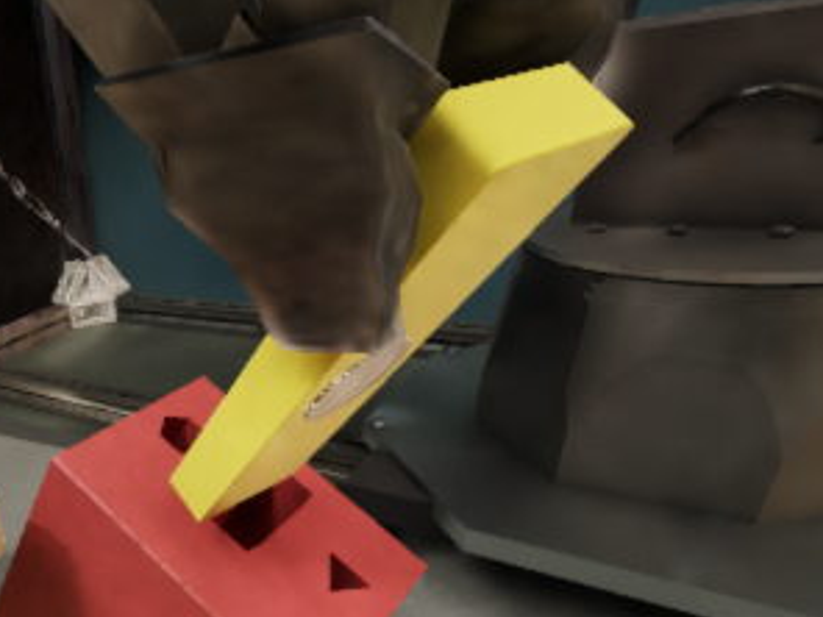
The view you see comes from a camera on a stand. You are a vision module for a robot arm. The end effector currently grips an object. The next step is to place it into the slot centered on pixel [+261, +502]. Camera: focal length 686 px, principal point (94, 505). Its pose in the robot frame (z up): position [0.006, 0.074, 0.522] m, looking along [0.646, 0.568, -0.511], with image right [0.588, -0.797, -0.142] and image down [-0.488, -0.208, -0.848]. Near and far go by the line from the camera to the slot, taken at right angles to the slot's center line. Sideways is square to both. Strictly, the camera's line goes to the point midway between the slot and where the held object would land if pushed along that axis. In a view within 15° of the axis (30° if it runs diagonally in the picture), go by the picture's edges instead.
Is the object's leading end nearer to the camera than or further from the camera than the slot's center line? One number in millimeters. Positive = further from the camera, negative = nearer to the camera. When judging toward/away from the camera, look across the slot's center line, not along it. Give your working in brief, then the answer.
Leading end at (231, 479), slot at (261, 502)
Gap along the axis ≈ 9.1 mm
Pushed straight in, it lands at (211, 508)
Its miss has a component of 33.2 px nearer to the camera
Scale that way ≈ 3.24 px/mm
Offset = 33.2 / 3.24 = 10.2 mm
So: -10.2
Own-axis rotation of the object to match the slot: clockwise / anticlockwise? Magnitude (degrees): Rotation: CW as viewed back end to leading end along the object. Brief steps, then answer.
Across its leading end, its midline runs from (217, 459) to (246, 499)
Matched to the slot, that would run from (214, 461) to (249, 497)
So it's rolled about 10° clockwise
So: anticlockwise, 10 deg
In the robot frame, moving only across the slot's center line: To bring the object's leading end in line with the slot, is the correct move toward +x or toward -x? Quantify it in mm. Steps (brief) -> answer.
Move to the right ≈ 7.4 mm, along [0.07, -0.85, -0.53]
Move further from the camera ≈ 10.3 mm, along [1.00, 0.06, 0.04]
x: 7.4 × 0.07 + 10.3 × 1.0 = 10.8 mm
So: +x, 10.8 mm
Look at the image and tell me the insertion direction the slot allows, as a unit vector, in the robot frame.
[0.00, 0.53, -0.85]
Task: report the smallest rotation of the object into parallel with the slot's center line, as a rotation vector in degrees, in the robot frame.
[-4, 11, 7]
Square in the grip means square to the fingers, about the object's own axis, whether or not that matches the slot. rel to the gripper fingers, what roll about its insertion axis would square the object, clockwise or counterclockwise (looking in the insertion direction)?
counterclockwise
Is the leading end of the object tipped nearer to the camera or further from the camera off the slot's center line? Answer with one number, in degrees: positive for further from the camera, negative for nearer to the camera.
13
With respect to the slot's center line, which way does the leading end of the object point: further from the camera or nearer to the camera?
further
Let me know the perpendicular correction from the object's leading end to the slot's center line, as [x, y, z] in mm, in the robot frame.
[10.8, -5.6, -3.5]
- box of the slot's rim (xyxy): [201, 458, 314, 554]
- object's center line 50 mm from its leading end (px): (387, 292)
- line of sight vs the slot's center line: 50 deg
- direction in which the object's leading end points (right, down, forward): [-0.22, 0.44, 0.87]
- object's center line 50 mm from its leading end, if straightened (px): (395, 247)
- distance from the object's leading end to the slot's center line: 12.7 mm
